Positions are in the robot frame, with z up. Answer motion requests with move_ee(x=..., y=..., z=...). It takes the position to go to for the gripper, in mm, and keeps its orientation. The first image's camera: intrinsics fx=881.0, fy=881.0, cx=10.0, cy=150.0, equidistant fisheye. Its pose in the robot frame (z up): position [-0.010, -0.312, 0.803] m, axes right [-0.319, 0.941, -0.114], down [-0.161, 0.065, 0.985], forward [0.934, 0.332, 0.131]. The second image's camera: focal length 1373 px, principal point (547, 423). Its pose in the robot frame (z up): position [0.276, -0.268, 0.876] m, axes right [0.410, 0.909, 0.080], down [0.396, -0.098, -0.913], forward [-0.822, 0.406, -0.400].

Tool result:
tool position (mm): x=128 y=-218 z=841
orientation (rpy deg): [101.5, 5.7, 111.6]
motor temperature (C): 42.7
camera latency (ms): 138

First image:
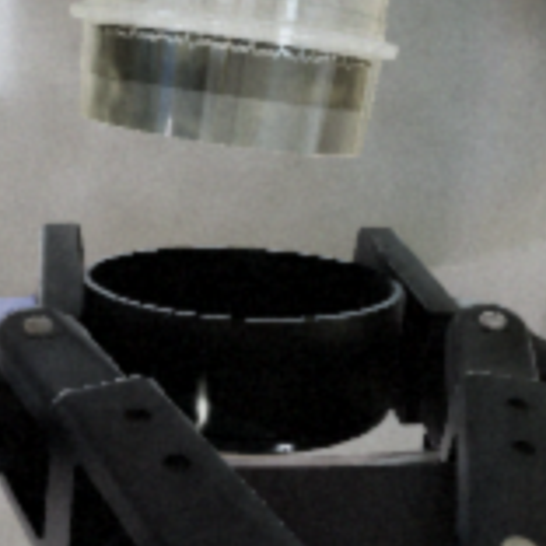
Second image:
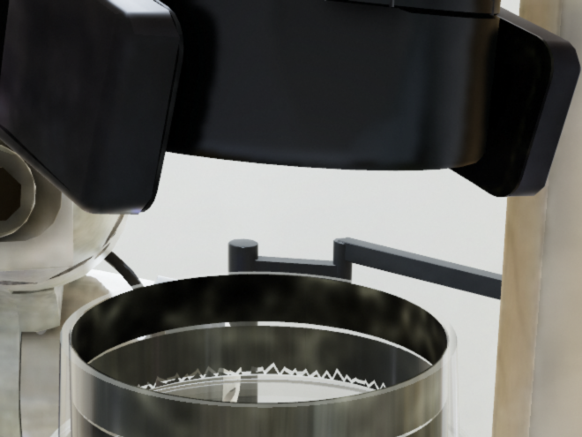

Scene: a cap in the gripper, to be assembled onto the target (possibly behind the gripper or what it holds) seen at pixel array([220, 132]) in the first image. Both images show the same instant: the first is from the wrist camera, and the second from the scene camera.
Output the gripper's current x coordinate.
128 mm
